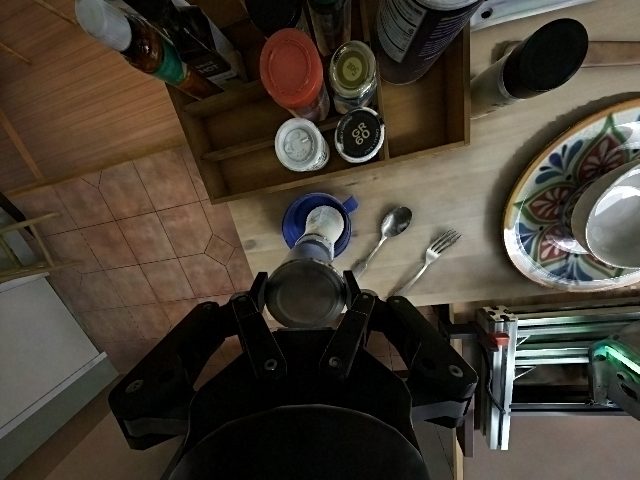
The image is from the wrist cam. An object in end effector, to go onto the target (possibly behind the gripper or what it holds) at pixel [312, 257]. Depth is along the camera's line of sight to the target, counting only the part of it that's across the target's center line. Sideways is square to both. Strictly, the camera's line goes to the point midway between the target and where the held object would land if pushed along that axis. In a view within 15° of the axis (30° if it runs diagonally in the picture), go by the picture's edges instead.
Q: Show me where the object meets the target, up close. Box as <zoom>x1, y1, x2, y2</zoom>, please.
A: <zoom>250, 190, 370, 310</zoom>
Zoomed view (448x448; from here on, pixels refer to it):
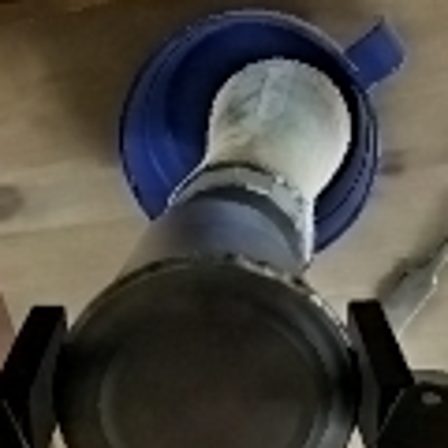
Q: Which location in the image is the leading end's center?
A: (212,278)
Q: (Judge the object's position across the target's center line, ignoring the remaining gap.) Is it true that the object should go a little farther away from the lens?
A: No
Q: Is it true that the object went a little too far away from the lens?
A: Yes
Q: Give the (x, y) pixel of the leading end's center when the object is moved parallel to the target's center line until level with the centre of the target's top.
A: (217,266)
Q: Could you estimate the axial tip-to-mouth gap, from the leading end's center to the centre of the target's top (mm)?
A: 7.6 mm
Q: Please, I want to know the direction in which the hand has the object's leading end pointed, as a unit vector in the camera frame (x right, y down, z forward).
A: [-0.05, -0.30, 0.95]
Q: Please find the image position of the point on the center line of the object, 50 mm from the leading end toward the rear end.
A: (209,372)
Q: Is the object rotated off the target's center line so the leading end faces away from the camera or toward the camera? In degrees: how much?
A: away, 5.3°
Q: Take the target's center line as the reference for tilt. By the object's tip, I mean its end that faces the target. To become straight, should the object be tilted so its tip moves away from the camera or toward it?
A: It should be tilted so its tip moves toward the camera.
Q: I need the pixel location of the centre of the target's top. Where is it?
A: (231,250)
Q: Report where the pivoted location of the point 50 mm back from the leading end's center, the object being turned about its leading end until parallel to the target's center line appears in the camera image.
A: (170,377)
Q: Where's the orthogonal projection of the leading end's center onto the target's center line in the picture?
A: (227,261)
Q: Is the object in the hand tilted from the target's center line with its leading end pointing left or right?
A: left
